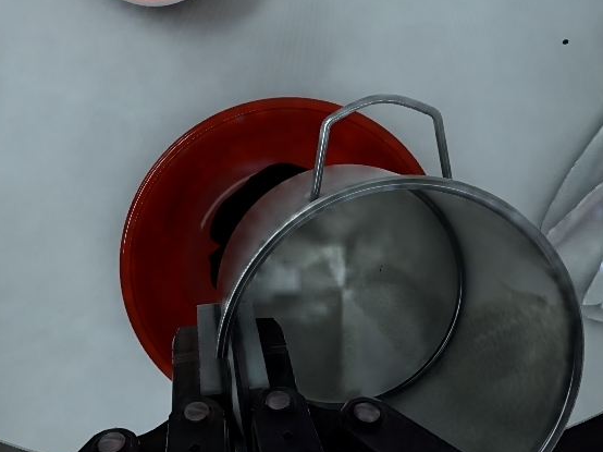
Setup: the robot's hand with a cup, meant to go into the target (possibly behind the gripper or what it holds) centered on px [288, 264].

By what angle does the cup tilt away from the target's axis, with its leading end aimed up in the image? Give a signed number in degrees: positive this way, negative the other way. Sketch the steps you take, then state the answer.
Leading end at [342, 289]
50 mm back along its center line: [384, 341]
If it were straight, that would be at [389, 342]
The difference has a component of 2.1 px up in the image
At about 3.45 px/mm, that's 2.1 / 3.45 = 0.6 mm
Its tail end leans asin(0.6 / 50) = 1° that way, so its leading end points down in the image
Answer: -1
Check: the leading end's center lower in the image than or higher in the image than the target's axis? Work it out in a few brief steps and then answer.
Leading end at [342, 289], target at [288, 264]
Gap along the axis ≈ 87.4 mm
Pushed straight in, it lands at [295, 236]
Its miss has a component of 27.7 px up in the image
Scale that way ≈ 2.01 px/mm
Offset = 27.7 / 2.01 = 13.8 mm
Answer: Higher
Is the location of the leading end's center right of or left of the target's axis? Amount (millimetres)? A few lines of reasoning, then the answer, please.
Leading end at [342, 289], target at [288, 264]
Gap along the axis ≈ 87.4 mm
Pushed straight in, it lands at [295, 236]
Its miss has a component of 7.4 px right
Scale that way ≈ 2.03 px/mm
Offset = 7.4 / 2.03 = 3.6 mm
Answer: Right, 3.6 mm
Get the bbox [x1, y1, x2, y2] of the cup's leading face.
[218, 165, 463, 408]
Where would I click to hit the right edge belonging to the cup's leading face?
[464, 286]
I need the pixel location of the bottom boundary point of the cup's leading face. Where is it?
[340, 409]
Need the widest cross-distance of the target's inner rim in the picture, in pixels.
312 px
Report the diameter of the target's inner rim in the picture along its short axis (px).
298 px
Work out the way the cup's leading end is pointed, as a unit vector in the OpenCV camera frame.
[-0.09, -0.13, 0.99]
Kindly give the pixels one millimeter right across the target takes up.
2.0
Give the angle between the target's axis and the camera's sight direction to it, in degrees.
18°
